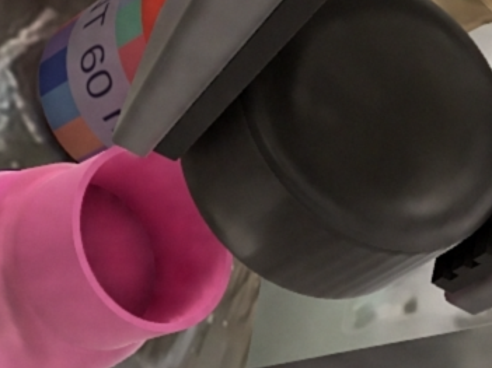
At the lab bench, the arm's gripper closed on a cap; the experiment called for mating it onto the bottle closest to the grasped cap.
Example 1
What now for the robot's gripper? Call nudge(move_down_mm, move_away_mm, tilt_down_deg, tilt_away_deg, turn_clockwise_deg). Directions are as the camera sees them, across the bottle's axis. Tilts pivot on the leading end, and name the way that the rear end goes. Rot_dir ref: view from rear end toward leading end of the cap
nudge(1.5, -1.7, 11, 10, 0)
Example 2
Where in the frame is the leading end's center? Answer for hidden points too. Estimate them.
(310, 161)
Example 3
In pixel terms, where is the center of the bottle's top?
(156, 234)
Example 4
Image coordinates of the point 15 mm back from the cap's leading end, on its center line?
(374, 108)
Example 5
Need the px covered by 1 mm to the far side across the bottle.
5.5
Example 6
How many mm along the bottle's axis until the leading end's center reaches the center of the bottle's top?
31.6 mm
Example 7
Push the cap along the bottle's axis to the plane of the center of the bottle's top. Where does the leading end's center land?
(161, 221)
